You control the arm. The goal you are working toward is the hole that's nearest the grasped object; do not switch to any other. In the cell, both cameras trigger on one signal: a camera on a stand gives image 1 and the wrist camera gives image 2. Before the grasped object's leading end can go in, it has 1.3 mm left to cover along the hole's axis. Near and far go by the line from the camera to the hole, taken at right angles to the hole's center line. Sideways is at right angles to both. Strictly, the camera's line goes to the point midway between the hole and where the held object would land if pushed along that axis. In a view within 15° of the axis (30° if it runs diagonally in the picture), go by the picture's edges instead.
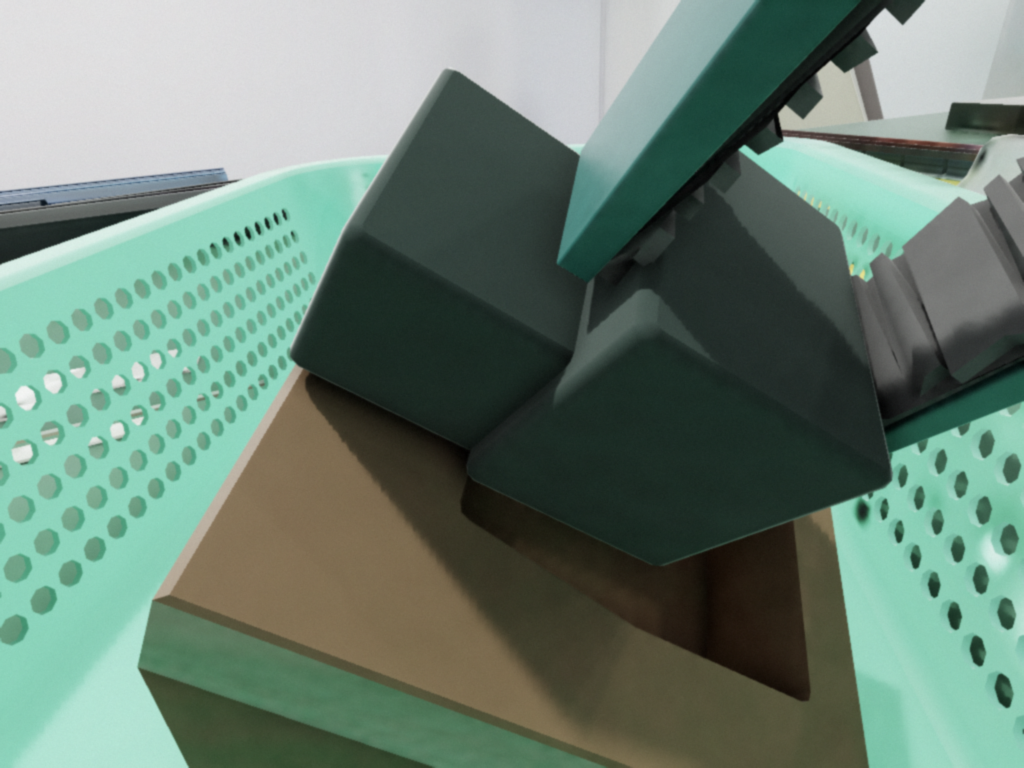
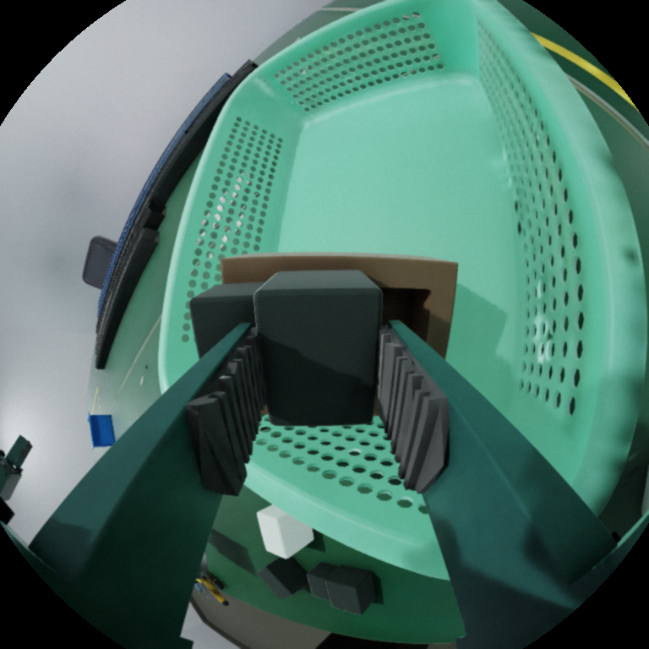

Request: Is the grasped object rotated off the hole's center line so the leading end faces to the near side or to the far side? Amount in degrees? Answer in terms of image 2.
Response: Near side, 1.6°

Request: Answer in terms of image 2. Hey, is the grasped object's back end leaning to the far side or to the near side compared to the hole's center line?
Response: Far side

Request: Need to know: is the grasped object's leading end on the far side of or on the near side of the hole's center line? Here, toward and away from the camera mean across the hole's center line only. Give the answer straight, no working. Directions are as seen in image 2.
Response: Near side

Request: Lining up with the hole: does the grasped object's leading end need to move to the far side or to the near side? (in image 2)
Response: Far side

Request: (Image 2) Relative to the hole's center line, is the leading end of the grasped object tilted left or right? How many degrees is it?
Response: Left, 1.3°

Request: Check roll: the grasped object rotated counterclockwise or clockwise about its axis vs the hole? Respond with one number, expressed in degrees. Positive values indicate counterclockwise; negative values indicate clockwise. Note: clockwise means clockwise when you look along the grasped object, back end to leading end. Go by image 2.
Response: 1.2

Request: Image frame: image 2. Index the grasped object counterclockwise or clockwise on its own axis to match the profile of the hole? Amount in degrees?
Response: Clockwise, 1.2°
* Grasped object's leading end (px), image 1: (517, 365)
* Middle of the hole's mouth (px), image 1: (656, 487)
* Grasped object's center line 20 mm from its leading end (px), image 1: (591, 294)
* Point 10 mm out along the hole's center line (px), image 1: (699, 463)
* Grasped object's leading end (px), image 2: (288, 324)
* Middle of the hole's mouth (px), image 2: (357, 341)
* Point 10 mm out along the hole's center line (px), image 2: (360, 350)
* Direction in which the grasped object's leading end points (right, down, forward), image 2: [-0.01, -0.33, 0.94]
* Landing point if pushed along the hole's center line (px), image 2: (288, 323)
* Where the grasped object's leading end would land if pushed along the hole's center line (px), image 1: (513, 369)
